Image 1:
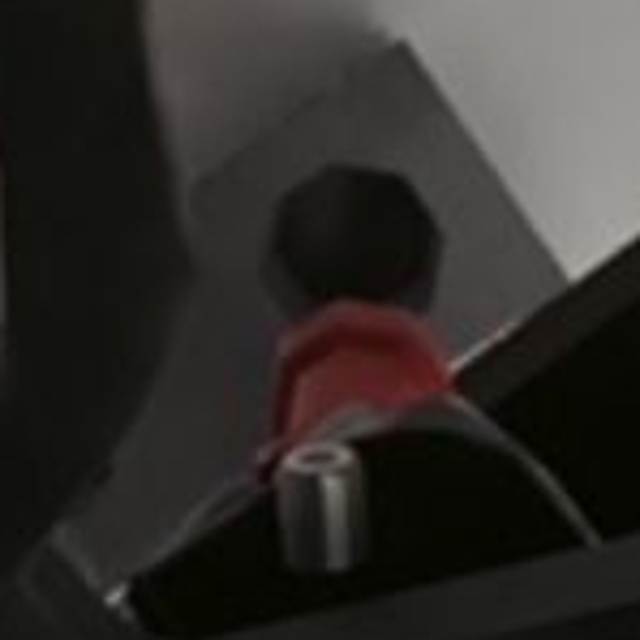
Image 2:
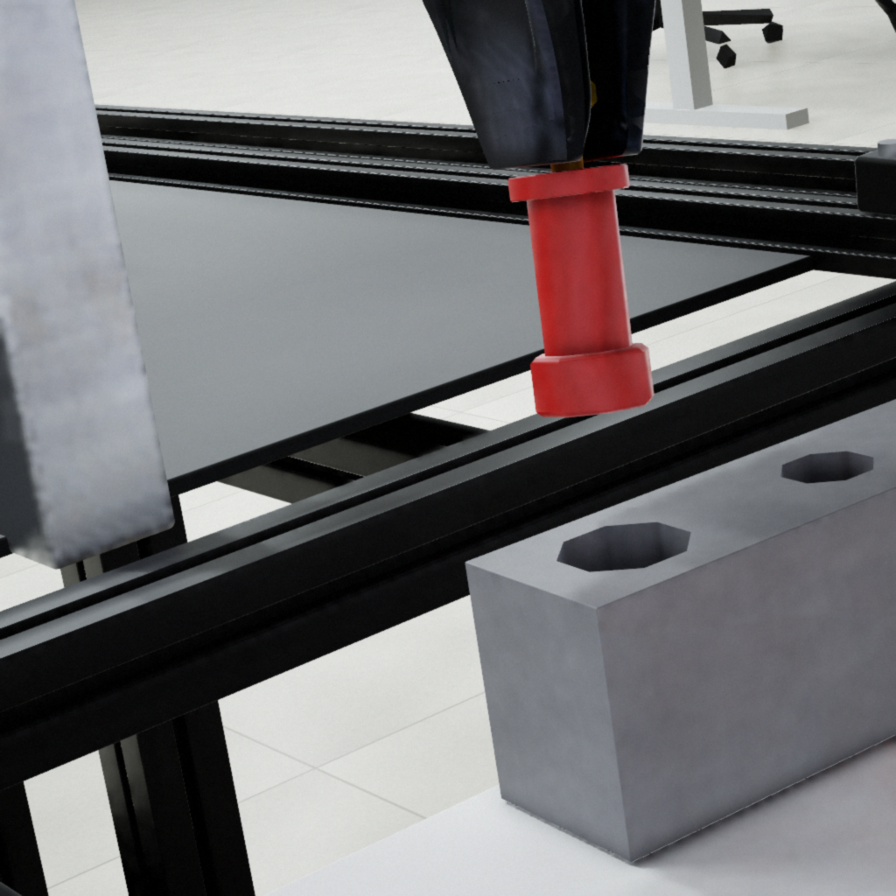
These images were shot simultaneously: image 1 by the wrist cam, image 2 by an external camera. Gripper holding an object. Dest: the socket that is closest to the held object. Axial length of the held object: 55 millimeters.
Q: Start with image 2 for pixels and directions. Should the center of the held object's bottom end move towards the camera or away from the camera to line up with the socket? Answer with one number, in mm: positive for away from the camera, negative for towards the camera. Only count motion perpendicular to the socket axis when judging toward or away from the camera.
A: -12.2

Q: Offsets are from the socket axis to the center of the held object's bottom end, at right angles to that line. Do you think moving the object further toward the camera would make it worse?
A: No

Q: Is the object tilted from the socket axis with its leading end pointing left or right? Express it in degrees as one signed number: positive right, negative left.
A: -1

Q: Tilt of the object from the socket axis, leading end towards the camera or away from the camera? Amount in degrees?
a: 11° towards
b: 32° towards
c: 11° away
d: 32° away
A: a

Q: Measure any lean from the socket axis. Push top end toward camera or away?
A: toward
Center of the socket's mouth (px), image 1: [351, 256]
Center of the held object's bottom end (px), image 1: [360, 382]
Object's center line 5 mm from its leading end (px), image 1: [359, 397]
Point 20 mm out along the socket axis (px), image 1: [349, 272]
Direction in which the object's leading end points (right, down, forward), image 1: [0.09, -0.33, 0.94]
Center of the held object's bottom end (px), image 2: [596, 409]
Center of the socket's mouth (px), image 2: [624, 546]
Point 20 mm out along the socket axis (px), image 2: [608, 431]
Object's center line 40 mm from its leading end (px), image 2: [567, 170]
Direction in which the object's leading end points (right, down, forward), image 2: [0.12, 0.99, 0.11]
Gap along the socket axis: 20.4 mm
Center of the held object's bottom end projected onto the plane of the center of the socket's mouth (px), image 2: [611, 523]
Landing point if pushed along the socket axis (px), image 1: [361, 357]

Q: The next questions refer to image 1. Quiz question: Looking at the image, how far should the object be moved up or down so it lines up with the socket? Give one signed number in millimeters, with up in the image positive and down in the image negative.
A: +12.2 mm

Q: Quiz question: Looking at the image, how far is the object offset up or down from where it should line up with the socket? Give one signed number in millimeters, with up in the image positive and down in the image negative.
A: -12.2 mm
